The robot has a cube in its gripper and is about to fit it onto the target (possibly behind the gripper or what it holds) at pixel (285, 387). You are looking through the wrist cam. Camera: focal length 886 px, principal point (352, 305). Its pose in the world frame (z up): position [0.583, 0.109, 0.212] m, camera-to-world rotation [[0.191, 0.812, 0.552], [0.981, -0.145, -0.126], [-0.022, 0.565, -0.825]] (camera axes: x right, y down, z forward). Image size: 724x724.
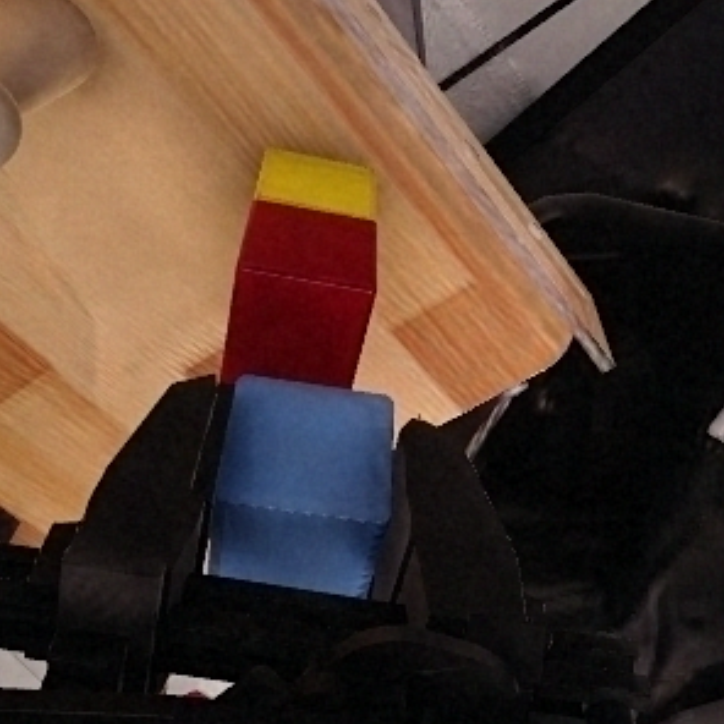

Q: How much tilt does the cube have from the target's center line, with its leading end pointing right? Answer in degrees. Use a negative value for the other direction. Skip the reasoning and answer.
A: 1
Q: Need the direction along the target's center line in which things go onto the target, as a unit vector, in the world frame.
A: [0.00, 0.00, -1.00]
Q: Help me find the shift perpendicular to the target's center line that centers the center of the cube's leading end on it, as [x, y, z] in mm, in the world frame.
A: [5.5, -7.8, 0.0]
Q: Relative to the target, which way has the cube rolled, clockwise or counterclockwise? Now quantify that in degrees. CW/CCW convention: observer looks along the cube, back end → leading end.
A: Counterclockwise, 2 deg
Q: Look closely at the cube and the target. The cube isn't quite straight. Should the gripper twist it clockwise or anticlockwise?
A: clockwise
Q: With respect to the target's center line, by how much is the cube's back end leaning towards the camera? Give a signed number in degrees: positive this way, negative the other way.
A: -8
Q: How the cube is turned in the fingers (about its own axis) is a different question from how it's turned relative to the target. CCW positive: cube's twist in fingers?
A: +2°
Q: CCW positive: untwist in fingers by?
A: -2°
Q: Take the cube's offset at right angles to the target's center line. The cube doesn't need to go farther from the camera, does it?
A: Yes, it does.
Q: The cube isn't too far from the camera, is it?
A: No, it isn't.
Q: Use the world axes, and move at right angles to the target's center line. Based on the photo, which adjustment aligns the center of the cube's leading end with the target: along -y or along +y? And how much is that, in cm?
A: -y, 0.8 cm
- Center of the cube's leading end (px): (307, 432)
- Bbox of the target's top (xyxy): [205, 263, 378, 491]
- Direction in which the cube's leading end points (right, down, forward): [0.05, -0.67, 0.74]
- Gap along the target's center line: 2.2 cm
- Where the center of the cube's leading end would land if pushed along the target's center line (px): (314, 364)
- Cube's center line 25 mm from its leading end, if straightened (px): (298, 529)
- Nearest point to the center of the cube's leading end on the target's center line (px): (276, 457)
